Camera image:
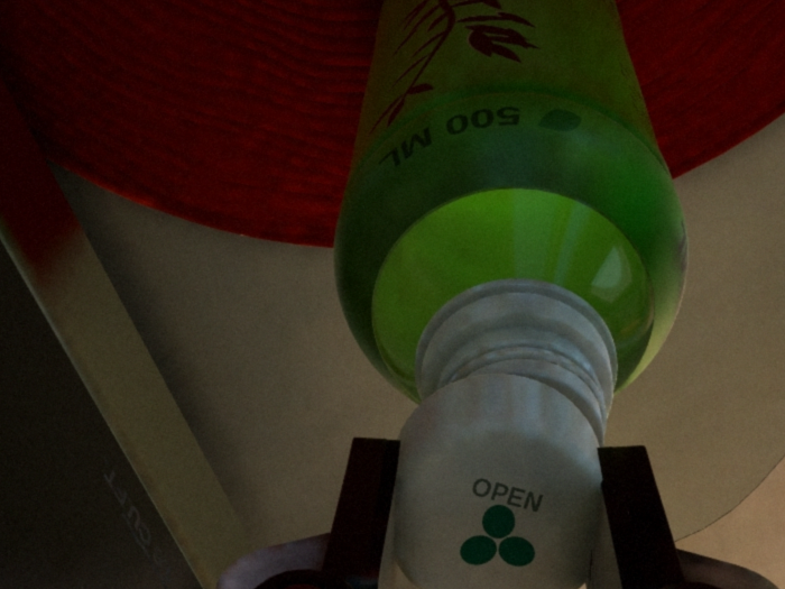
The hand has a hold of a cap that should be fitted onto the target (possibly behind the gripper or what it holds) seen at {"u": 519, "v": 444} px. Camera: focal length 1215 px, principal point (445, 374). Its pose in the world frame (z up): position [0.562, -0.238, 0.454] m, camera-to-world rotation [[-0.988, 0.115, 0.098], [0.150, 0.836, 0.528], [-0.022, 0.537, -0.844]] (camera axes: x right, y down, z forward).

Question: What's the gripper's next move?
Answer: Tilt the cap's tail end 10° away from the camera, pivoting on its leading end. Shift the cap 0.34 cm right. Then push it straight on.
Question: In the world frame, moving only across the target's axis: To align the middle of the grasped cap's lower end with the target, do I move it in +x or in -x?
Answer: -x
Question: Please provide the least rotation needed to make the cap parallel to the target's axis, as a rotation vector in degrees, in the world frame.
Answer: [-10, 1, 0]
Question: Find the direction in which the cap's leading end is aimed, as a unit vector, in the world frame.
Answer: [0.02, 0.18, -0.98]
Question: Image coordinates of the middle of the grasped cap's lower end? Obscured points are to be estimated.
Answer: (496, 467)
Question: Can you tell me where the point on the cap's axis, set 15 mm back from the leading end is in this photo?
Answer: (497, 518)
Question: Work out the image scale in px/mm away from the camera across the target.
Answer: 5.5
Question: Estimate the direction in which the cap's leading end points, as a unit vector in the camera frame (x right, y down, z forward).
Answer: [0.03, -0.38, 0.93]
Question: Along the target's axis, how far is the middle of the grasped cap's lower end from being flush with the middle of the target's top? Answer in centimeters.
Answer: 0.54 cm
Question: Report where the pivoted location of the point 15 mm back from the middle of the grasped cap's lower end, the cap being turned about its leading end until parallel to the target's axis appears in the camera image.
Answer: (498, 535)
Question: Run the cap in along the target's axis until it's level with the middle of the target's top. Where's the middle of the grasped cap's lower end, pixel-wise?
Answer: (496, 445)
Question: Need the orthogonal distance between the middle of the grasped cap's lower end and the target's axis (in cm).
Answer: 0.34 cm
